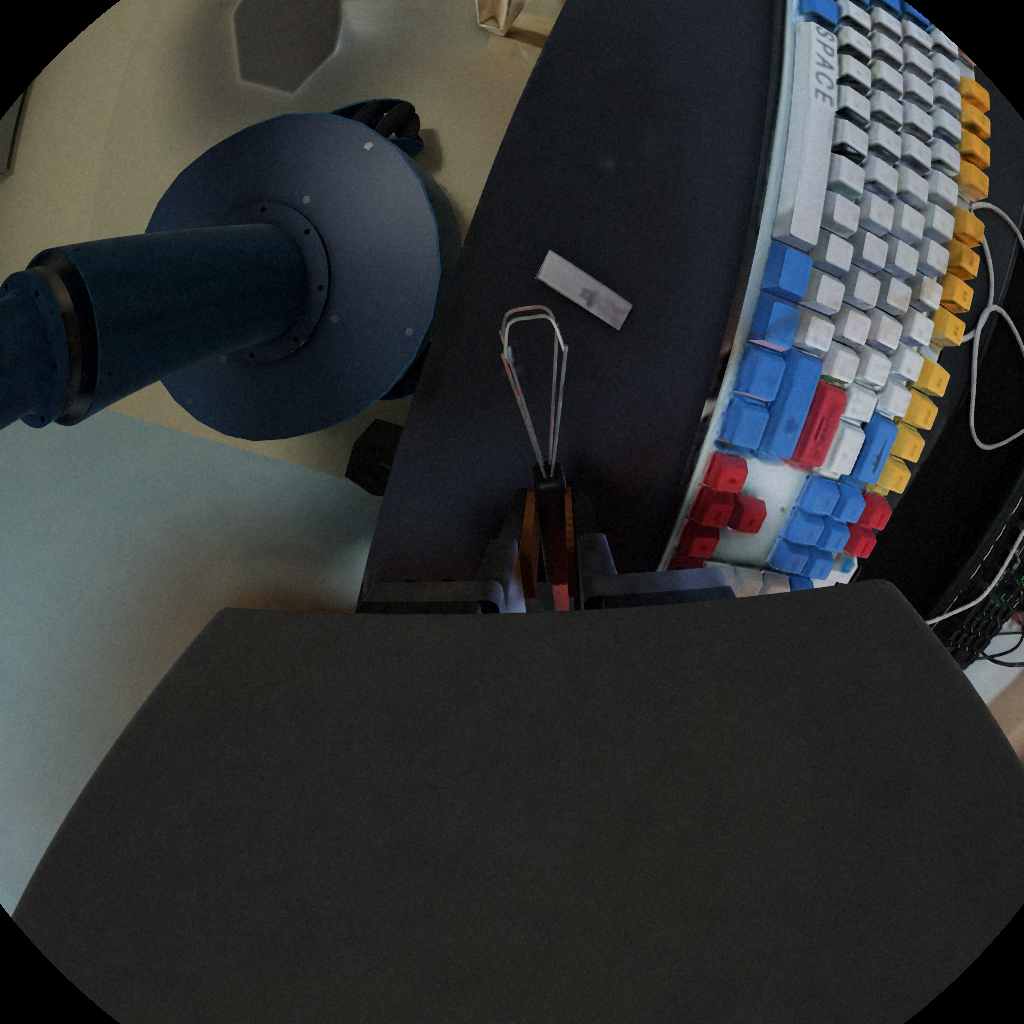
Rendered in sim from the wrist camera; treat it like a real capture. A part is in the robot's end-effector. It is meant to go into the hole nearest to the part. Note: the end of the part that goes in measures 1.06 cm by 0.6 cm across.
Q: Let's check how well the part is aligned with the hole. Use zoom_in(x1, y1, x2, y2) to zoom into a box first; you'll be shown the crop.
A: zoom_in(500, 540, 600, 640)
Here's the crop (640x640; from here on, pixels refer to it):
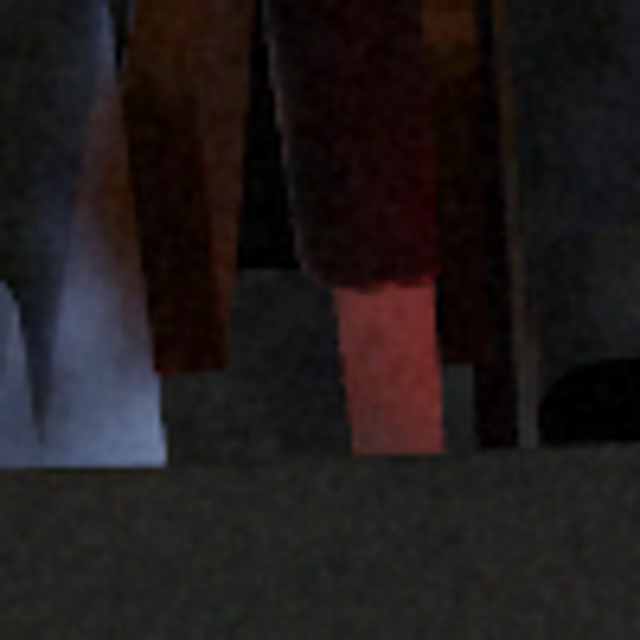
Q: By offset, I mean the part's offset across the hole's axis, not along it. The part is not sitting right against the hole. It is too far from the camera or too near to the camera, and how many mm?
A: Too far from the camera, by 3 mm.
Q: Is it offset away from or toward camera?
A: Away
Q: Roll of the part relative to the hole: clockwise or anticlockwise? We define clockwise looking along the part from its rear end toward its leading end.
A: Anticlockwise
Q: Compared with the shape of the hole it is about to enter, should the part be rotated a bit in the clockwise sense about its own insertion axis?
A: Yes
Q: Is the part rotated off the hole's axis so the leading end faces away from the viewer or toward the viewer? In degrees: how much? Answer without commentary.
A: Away, 4°
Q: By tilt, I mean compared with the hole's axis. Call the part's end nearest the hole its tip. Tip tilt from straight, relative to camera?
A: 4° away from the camera.
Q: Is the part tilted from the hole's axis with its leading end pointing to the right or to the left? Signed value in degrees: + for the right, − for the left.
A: 12
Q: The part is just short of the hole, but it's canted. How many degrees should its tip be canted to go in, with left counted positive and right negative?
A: +12°
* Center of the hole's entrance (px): (344, 476)
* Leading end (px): (394, 438)
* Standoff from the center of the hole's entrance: 2 mm
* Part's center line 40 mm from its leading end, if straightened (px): (503, 80)
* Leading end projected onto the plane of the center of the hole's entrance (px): (388, 456)
